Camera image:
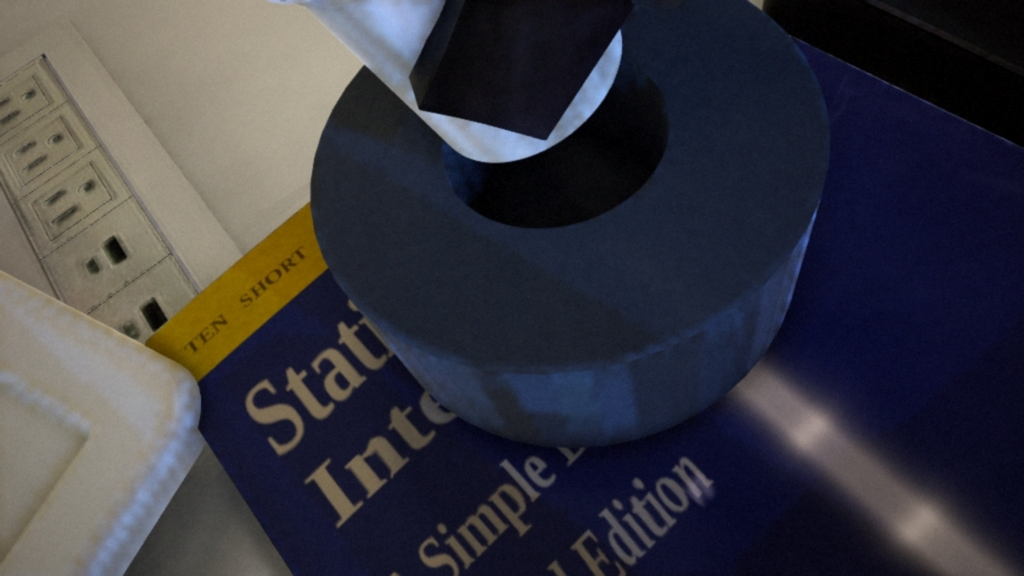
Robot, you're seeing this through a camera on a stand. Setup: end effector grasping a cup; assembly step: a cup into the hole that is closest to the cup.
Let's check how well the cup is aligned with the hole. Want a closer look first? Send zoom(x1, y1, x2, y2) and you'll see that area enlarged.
zoom(310, 0, 790, 480)
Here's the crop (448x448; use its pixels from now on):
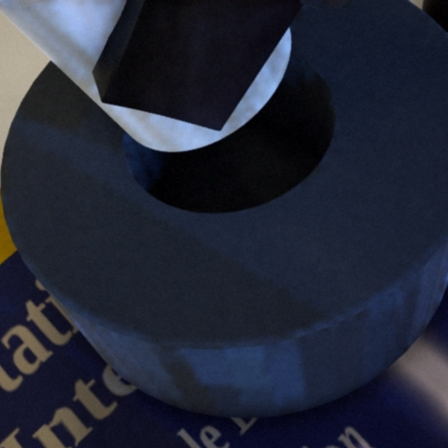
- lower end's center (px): [202, 72]
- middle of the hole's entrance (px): [226, 123]
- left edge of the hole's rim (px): [122, 149]
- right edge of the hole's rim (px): [332, 96]
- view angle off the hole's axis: 42°
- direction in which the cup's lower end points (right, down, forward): [0.45, 0.40, 0.80]
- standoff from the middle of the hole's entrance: 12.0 mm
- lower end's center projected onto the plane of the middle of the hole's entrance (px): [212, 114]
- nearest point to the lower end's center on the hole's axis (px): [217, 82]
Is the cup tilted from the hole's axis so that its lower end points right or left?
right
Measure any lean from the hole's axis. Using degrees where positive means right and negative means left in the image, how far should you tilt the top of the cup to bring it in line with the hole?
16°
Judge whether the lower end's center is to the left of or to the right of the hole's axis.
left
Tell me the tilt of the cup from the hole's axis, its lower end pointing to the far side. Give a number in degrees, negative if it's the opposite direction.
0
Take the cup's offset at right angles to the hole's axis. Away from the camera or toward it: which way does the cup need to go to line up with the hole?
toward
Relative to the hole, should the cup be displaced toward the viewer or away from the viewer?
Toward the viewer
